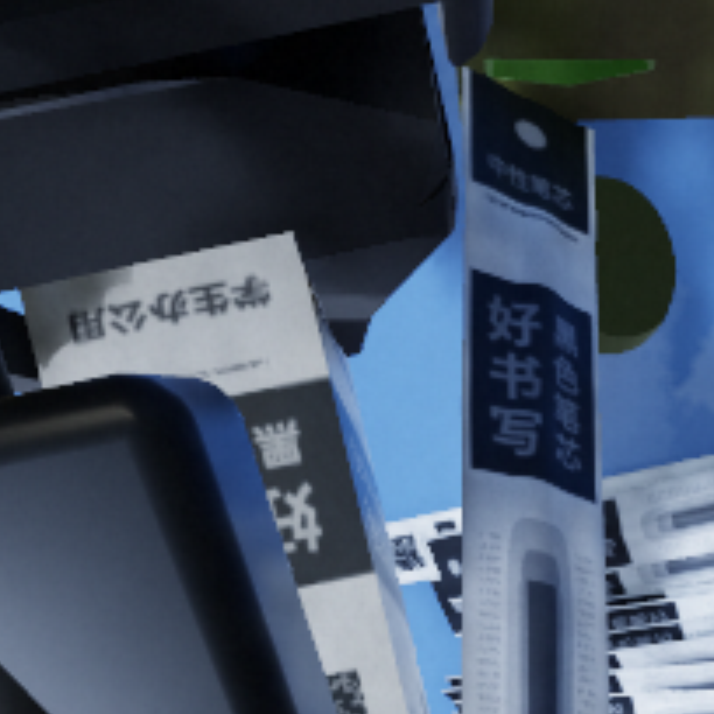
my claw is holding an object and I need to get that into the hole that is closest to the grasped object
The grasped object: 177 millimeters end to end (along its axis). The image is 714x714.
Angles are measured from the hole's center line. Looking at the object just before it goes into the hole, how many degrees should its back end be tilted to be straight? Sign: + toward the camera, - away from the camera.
+6°
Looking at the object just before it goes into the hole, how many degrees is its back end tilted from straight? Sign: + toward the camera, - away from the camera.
-6°
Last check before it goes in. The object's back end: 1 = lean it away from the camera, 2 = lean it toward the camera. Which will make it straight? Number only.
2
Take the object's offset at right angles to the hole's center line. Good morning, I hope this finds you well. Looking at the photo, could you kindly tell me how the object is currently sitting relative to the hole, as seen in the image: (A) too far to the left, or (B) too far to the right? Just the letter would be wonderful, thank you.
A
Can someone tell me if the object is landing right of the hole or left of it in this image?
It's landing left of it.
